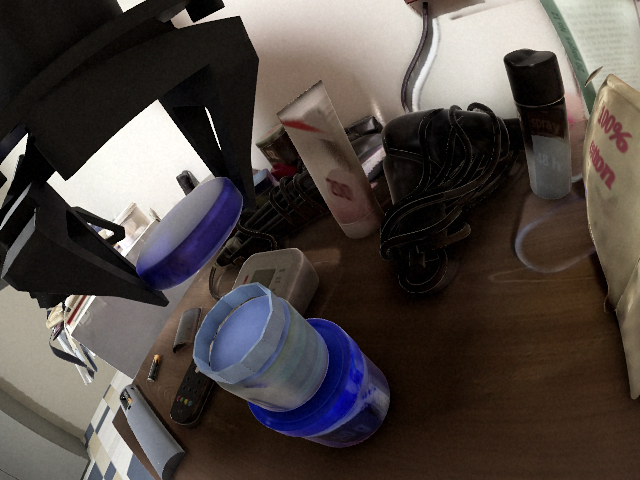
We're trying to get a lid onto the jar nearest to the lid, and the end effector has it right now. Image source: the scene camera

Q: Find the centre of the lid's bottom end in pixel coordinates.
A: [195, 240]

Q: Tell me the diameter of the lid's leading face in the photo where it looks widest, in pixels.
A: 124

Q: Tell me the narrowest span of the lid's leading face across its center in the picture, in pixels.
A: 43

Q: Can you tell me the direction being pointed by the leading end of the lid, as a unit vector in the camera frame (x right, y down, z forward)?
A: [0.48, 0.66, 0.58]

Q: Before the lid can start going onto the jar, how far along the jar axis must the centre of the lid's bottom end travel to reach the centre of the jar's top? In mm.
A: 38.1 mm

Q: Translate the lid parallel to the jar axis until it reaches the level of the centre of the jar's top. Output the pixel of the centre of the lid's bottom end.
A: [247, 291]

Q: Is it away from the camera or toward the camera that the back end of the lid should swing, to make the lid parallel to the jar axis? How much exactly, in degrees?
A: 4° away

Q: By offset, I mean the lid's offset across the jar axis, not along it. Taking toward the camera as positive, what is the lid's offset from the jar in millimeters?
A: -8.6 mm
